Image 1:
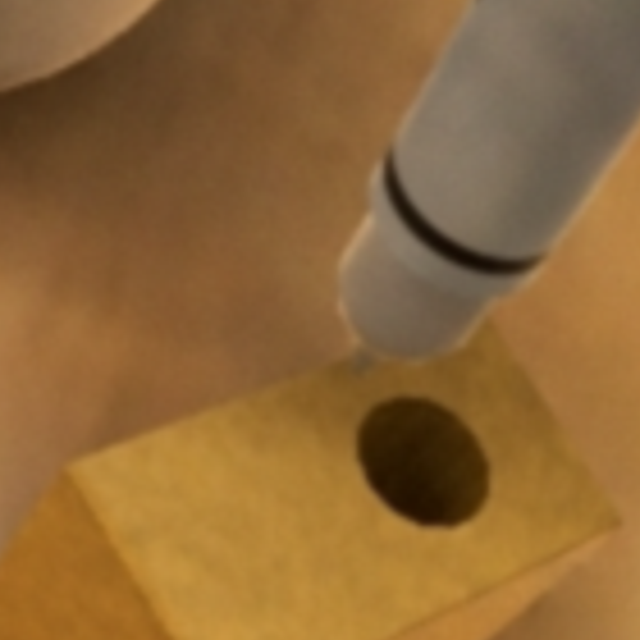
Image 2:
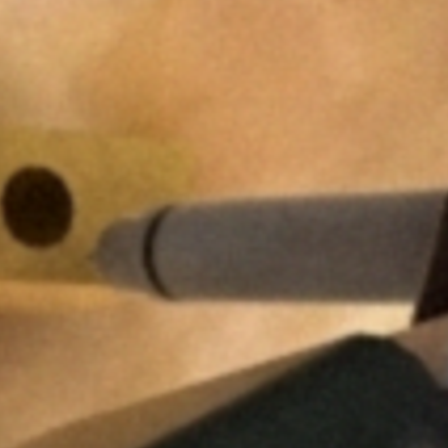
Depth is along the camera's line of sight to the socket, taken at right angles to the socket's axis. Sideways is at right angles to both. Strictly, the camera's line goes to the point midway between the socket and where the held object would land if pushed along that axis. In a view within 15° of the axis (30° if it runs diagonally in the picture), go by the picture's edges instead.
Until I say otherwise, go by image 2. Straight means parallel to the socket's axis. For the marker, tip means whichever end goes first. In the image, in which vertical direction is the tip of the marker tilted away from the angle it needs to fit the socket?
Up

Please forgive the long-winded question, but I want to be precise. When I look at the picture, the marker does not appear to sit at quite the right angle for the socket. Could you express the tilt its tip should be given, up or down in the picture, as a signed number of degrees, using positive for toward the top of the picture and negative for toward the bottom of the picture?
-5°

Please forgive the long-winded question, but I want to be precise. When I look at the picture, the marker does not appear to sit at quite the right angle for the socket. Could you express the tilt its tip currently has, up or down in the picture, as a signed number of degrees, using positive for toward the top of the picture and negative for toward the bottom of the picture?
+5°

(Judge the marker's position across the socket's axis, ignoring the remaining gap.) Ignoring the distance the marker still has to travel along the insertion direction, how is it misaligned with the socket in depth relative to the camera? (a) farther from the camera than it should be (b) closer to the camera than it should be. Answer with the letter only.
a

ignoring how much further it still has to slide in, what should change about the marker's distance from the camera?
make it closer

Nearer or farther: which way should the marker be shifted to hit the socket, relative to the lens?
Nearer

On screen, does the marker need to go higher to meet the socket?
Yes

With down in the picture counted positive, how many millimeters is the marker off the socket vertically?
6.7 mm

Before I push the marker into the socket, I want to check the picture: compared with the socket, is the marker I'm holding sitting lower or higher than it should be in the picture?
lower
